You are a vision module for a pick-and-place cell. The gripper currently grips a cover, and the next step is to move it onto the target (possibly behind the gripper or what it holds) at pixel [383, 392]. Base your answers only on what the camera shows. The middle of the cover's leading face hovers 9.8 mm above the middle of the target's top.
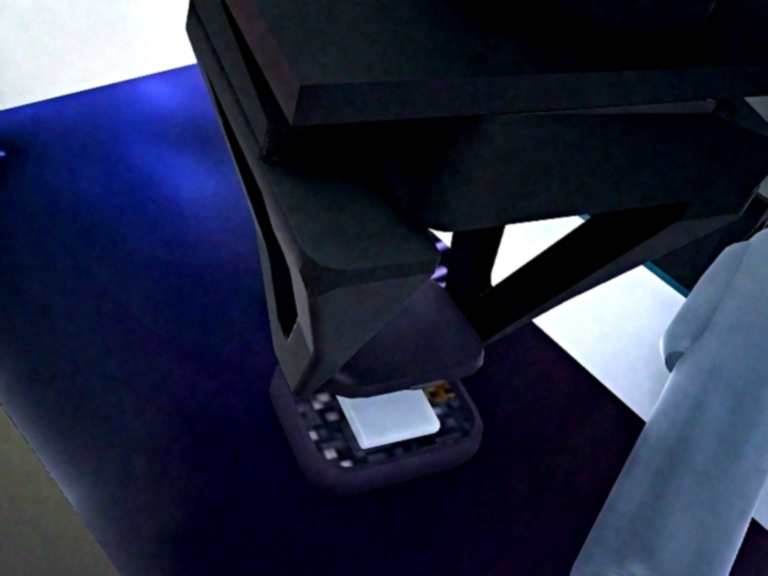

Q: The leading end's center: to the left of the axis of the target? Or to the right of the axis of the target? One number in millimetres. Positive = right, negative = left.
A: -4.4
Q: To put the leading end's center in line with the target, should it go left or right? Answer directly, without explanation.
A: Right
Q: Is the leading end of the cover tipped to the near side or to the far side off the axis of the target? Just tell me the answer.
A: Near side
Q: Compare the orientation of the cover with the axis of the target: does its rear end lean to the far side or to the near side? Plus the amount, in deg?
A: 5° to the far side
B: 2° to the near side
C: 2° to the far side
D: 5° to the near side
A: A
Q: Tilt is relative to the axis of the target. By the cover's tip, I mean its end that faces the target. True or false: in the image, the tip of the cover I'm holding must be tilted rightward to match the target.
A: False
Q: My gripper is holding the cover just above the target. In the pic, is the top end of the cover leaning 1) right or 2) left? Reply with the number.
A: 2
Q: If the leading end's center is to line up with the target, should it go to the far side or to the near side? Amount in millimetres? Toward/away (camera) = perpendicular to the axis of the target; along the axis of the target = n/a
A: Near side, 7.6 mm
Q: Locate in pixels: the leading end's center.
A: (381, 335)
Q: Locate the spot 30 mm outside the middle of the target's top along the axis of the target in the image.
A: (413, 300)
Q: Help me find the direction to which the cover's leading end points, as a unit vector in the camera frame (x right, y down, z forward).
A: [-0.18, 0.77, 0.61]
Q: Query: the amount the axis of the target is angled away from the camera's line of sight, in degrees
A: 42°
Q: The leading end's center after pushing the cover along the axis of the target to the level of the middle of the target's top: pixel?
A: (372, 363)
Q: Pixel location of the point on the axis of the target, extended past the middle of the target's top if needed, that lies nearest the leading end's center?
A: (392, 364)
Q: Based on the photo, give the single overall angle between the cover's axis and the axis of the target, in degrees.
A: 5°
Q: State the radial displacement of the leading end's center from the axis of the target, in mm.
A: 8.7 mm
